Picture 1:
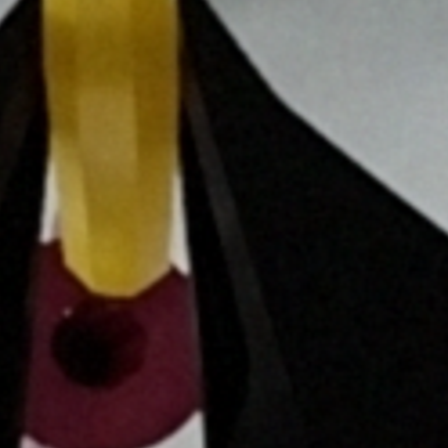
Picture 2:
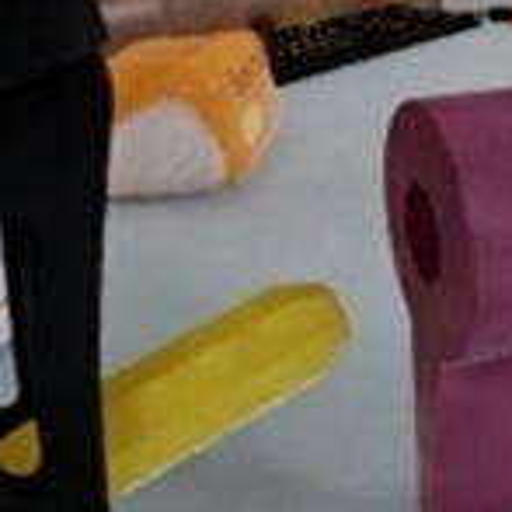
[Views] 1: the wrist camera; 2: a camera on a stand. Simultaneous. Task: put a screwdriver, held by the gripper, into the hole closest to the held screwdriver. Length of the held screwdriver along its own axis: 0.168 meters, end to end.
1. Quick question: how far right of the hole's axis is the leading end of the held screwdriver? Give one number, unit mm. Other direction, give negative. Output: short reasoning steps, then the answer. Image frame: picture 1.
Leading end at (120, 270), hole at (99, 343)
Gap along the axis ≈ 17.7 mm
Pushed straight in, it lands at (98, 290)
Its miss has a component of 1.4 px left
Scale that way ≈ 4.91 px/mm
Offset = 1.4 / 4.91 = 0.3 mm
=> -0.3
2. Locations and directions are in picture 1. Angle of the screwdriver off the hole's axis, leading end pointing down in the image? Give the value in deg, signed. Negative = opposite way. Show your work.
Leading end at (120, 270)
50 mm back along its center line: (113, 108)
If it were straight, that would be at (214, 181)
The difference has a component of 75.6 px up in the image
At about 6.36 px/mm, that's 75.6 / 6.36 = 11.9 mm
Its tail end leans asin(11.9 / 50) = 14° that way, so its leading end points down in the image
=> +14
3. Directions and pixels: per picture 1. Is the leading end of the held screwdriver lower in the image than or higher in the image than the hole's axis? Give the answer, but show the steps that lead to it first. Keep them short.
Leading end at (120, 270), hole at (99, 343)
Gap along the axis ≈ 17.7 mm
Pushed straight in, it lands at (98, 290)
Its miss has a component of 53.7 px up in the image
Scale that way ≈ 4.48 px/mm
Offset = 53.7 / 4.48 = 12.0 mm
=> Higher
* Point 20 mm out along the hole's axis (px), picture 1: (125, 327)
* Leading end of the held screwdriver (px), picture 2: (334, 309)
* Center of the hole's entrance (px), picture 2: (421, 233)
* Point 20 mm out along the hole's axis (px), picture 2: (315, 251)
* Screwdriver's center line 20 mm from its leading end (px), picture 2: (242, 363)
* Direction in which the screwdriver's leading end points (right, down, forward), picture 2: [0.79, -0.43, 0.44]
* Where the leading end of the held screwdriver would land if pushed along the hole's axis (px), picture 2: (425, 292)
